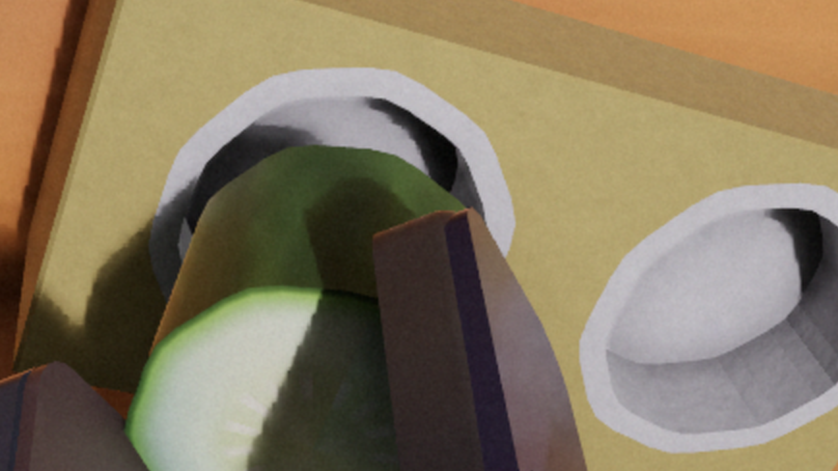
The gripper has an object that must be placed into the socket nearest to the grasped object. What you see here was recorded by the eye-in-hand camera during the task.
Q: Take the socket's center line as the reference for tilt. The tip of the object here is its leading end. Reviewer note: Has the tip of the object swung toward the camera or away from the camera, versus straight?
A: The tip has swung 4° away from the camera.
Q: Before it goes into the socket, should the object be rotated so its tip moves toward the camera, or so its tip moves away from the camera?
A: It should be rotated so its tip moves toward the camera.
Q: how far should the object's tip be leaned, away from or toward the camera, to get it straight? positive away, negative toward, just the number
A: -4°
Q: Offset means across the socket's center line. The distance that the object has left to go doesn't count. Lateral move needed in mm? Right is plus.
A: 0.7 mm
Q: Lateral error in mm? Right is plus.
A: -0.7 mm
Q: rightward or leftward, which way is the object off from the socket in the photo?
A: leftward
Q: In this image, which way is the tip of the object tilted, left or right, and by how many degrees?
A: Right, 13 degrees
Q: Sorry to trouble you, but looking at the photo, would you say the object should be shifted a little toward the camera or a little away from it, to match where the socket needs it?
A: away
